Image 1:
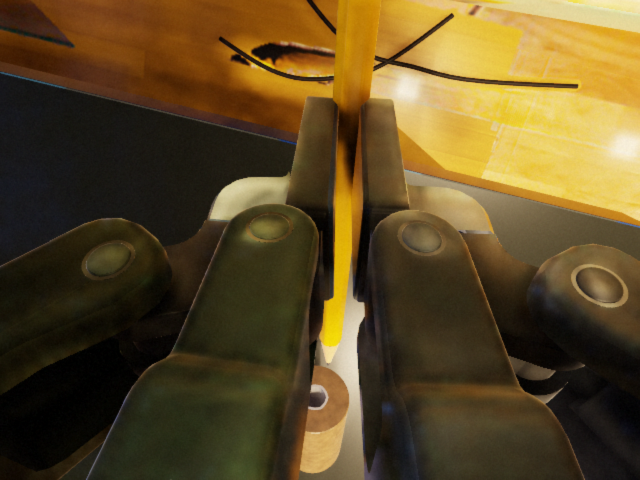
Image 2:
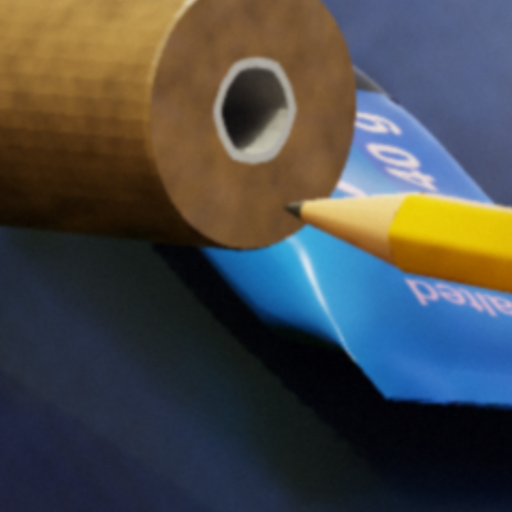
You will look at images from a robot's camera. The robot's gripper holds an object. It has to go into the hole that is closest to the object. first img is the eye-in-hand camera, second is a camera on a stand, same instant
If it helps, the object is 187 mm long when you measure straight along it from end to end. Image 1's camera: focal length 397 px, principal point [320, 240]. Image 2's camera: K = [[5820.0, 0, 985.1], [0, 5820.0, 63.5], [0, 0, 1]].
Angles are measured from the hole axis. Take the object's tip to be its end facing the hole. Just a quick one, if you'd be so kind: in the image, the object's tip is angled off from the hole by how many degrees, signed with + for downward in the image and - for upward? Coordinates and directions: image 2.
-4°
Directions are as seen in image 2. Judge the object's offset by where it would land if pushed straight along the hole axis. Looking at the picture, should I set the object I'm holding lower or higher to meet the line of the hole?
higher
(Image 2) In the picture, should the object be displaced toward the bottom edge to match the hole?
No
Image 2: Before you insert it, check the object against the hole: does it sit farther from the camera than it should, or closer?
Closer
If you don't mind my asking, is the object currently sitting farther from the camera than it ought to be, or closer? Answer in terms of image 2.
closer
